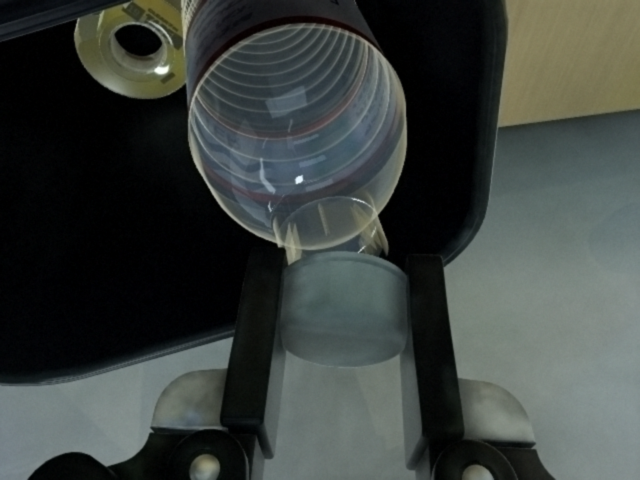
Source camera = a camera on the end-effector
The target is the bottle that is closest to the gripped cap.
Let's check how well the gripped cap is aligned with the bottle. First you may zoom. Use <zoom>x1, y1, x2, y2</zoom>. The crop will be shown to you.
<zoom>210, 160, 440, 390</zoom>
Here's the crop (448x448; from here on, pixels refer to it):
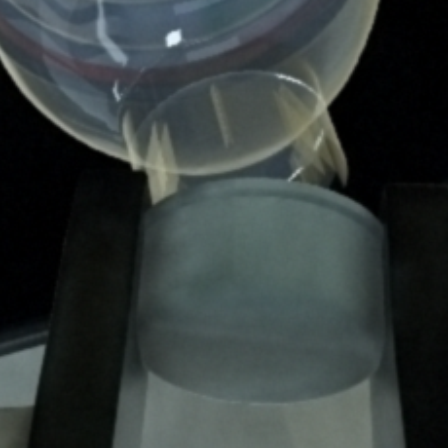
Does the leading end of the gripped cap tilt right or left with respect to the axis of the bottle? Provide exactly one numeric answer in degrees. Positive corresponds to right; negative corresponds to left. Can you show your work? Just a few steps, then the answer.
Leading end at (260,254)
10 mm back along its center line: (257,335)
If it were straight, that would be at (282,332)
The difference has a component of 24.8 px left
At about 9.53 px/mm, that's 24.8 / 9.53 = 2.6 mm
Its back end leans asin(2.6 / 10) = 15° that way, so its leading end points right
So: 15
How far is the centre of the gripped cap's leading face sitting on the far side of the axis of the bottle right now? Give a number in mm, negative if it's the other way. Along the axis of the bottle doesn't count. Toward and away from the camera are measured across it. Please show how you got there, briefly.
Leading end at (260,254), bottle at (246,197)
Gap along the axis ≈ 9.4 mm
Pushed straight on, it lands at (241,188)
Its miss has a component of 9.9 px closer to the camera
Scale that way ≈ 4.97 px/mm
Offset = 9.9 / 4.97 = 2.0 mm
So: -2.0
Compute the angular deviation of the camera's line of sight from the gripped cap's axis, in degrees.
58°
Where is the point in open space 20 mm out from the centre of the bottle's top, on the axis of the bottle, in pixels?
(288,344)
